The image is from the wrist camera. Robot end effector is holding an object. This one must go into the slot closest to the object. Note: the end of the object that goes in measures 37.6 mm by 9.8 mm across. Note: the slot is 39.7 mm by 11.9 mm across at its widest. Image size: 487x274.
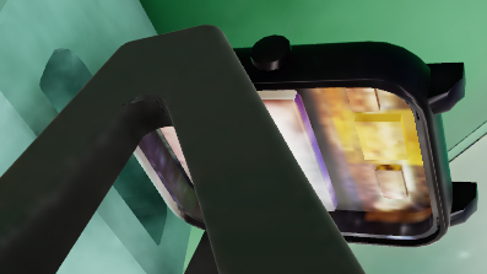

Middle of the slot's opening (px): (114, 147)
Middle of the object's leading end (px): (133, 145)
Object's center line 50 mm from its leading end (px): (454, 148)
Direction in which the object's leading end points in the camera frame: [-0.90, 0.00, 0.43]
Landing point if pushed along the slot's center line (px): (121, 147)
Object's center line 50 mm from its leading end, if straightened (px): (451, 87)
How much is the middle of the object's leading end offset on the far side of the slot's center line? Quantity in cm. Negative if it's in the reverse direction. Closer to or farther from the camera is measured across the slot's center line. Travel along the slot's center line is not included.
0.22
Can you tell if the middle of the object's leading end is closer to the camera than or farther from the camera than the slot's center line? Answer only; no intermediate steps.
Farther
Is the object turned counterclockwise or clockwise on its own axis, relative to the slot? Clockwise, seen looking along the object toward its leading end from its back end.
Counterclockwise
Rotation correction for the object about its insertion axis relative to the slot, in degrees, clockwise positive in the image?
+3
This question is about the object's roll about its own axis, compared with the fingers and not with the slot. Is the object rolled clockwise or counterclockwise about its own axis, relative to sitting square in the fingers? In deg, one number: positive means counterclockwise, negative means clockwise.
-1
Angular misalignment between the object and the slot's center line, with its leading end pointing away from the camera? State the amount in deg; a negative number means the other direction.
5
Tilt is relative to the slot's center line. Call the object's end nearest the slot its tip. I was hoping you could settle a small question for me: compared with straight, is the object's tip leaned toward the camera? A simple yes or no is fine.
No
